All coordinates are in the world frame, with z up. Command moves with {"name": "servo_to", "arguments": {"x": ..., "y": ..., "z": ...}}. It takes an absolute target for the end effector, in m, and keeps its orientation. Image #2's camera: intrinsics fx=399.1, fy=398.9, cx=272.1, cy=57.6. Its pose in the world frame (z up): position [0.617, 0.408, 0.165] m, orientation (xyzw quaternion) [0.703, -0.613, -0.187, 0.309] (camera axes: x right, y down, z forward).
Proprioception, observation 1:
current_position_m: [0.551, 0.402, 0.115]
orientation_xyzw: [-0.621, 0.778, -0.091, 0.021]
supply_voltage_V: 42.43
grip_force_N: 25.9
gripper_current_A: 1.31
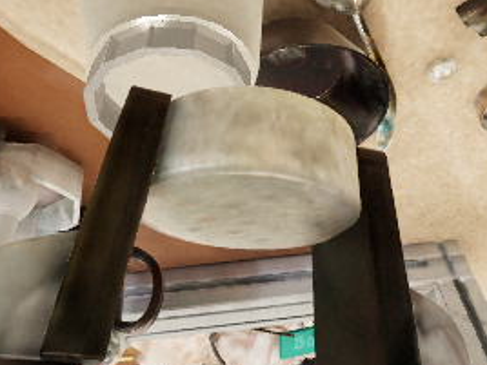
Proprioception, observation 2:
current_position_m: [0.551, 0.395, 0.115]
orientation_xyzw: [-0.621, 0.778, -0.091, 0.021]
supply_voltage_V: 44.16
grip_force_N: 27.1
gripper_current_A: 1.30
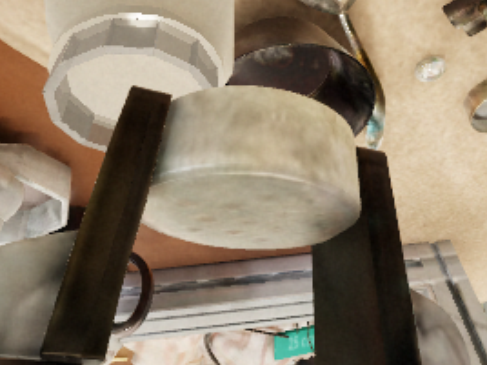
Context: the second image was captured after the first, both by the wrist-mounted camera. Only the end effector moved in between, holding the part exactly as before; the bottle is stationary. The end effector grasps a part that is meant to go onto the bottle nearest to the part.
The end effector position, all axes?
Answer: [0.551, 0.395, 0.115]
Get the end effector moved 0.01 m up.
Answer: {"name": "servo_to", "arguments": {"x": 0.551, "y": 0.395, "z": 0.125}}
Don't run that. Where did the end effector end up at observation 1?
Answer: [0.551, 0.402, 0.115]
